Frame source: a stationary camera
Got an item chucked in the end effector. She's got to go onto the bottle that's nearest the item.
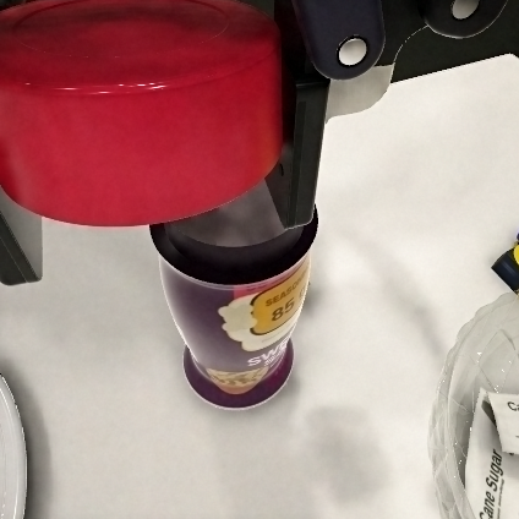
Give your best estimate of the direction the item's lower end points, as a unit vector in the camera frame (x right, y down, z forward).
[-0.04, 0.80, 0.60]

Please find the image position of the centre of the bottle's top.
(235, 188)

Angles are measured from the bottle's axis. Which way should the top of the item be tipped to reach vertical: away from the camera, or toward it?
toward

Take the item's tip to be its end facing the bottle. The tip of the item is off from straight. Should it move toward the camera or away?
away

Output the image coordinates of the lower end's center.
(149, 144)

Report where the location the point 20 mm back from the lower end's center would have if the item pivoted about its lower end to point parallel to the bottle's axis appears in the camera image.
(130, 46)

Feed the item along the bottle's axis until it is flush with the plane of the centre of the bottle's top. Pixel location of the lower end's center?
(172, 265)

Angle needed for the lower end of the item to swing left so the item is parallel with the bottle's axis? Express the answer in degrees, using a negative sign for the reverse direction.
1

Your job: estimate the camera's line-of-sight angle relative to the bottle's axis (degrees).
44°

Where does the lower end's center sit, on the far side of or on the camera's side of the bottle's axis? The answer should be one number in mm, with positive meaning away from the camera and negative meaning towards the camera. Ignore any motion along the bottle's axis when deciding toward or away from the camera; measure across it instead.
-24.5

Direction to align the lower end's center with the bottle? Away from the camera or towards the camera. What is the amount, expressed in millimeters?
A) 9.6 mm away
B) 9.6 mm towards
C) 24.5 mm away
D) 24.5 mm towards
C

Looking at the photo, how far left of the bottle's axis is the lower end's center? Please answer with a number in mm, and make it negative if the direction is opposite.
17.9

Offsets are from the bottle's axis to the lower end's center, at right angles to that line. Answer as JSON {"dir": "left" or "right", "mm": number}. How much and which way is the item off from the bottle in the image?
{"dir": "left", "mm": 17.9}
